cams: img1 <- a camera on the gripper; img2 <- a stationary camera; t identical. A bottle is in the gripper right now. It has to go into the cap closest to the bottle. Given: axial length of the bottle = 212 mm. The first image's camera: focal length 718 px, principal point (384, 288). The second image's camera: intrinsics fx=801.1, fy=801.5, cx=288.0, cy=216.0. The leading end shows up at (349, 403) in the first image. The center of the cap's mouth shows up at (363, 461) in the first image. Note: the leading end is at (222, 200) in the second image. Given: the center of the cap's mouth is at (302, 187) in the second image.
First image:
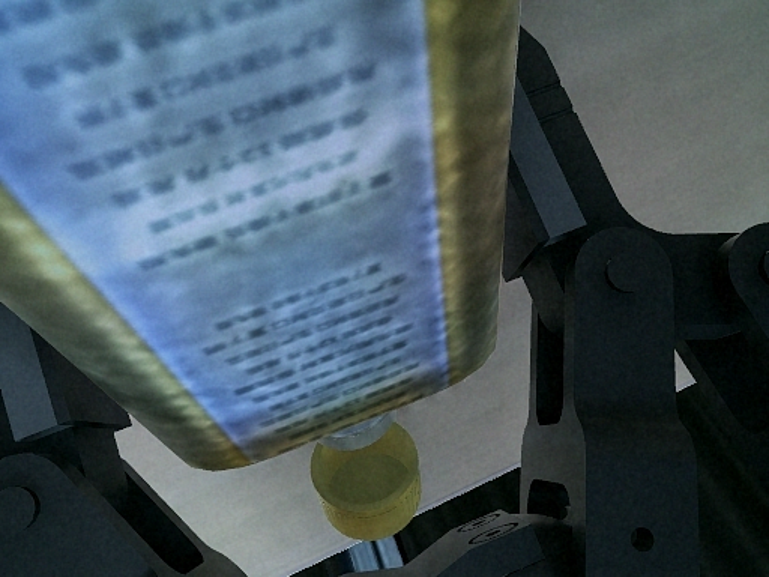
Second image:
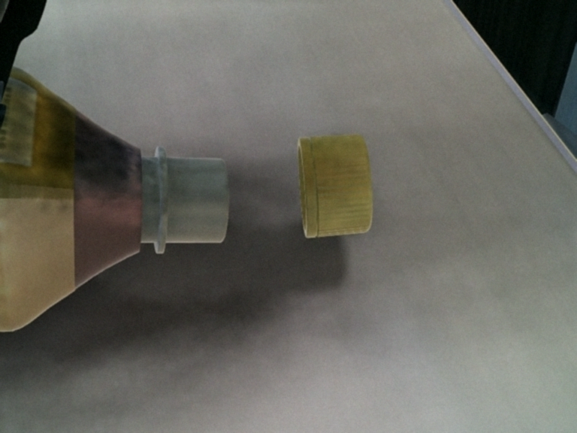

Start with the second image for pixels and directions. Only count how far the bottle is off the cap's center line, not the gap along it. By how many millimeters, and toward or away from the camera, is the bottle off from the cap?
1.9 mm away from the camera.
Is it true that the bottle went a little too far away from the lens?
Yes
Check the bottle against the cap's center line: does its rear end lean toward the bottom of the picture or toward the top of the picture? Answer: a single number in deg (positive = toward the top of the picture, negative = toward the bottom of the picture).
5
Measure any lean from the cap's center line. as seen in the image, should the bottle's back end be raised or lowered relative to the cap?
it should be lowered.
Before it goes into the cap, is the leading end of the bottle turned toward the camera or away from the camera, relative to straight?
away
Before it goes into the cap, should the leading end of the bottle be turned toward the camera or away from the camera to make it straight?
toward
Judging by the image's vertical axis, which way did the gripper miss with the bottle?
Down
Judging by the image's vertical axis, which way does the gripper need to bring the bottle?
Up
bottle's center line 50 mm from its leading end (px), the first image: (311, 308)
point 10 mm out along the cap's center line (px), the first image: (359, 441)
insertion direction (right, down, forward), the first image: [0.10, 0.69, 0.72]
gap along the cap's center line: 24.4 mm
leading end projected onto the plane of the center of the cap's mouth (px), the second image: (302, 194)
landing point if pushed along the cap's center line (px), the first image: (360, 453)
